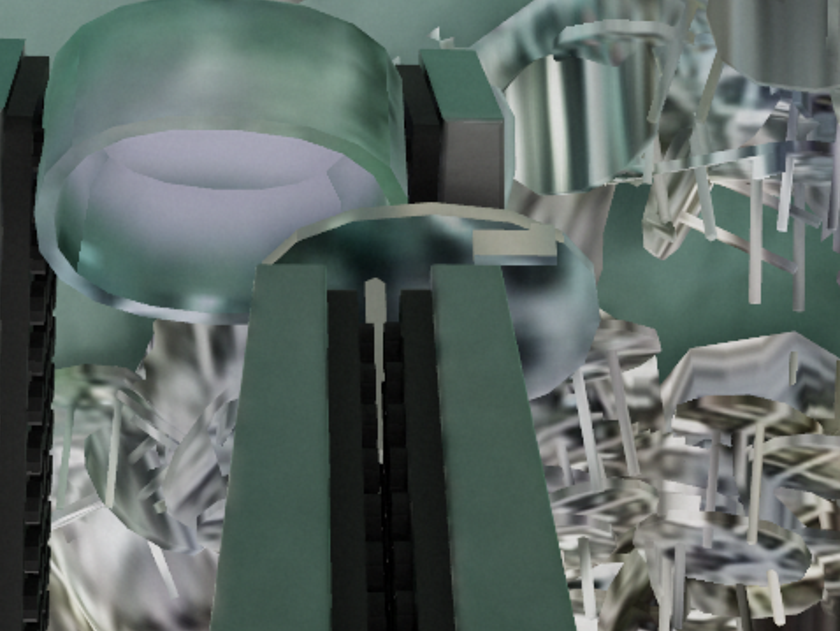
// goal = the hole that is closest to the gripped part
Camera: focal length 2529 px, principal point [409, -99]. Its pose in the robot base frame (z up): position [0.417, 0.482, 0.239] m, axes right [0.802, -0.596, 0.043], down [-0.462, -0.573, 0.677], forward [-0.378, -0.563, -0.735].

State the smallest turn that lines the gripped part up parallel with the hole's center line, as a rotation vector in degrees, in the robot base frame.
[5, -3, 0]
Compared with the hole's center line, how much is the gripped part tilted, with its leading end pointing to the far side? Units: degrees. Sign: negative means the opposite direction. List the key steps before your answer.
Leading end at [425, 307]
10 mm back along its center line: [430, 418]
If it were straight, that would be at [432, 427]
The difference has a component of 8.3 px to the near side
At about 9.03 px/mm, that's 8.3 / 9.03 = 0.9 mm
Its tail end leans asin(0.9 / 10) = 5° that way, so its leading end points to the far side
Final answer: 5
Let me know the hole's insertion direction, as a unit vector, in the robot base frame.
[0.00, 0.00, -1.00]
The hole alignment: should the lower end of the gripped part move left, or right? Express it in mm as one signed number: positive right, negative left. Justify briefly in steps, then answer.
Leading end at [425, 307], hole at [221, 225]
Gap along the axis ≈ 9.9 mm
Pushed straight in, it lands at [418, 197]
Its miss has a component of 197.9 px right
Scale that way ≈ 13.87 px/mm
Offset = 197.9 / 13.87 = 14.3 mm
Final answer: -14.3
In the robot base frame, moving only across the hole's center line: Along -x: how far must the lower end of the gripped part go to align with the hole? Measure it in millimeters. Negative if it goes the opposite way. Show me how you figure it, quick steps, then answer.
Move right ≈ -14.3 mm, along [0.80, -0.60, 0.00]
Move to the far side ≈ 2.5 mm, along [-0.60, -0.80, 0.00]
x: -14.3 × 0.8 + 2.5 × -0.6 = -12.9 mm
Final answer: 12.9
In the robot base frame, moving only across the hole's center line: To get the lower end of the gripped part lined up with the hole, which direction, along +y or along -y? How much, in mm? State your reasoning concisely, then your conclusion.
Move right ≈ -14.3 mm, along [0.80, -0.60, 0.00]
Move to the far side ≈ 2.5 mm, along [-0.60, -0.80, 0.00]
y: -14.3 × -0.6 + 2.5 × -0.8 = 6.6 mm
Final answer: +y, 6.6 mm
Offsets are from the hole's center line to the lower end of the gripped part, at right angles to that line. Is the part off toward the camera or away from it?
toward
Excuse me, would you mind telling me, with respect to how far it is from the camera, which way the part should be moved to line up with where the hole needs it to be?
Farther from the camera
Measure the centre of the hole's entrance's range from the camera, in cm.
18.5 cm
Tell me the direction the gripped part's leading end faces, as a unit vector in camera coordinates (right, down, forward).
[-0.03, -0.61, 0.79]
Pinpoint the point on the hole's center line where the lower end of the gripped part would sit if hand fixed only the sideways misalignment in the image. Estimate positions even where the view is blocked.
[219, 335]
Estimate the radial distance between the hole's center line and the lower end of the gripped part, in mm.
14.5 mm
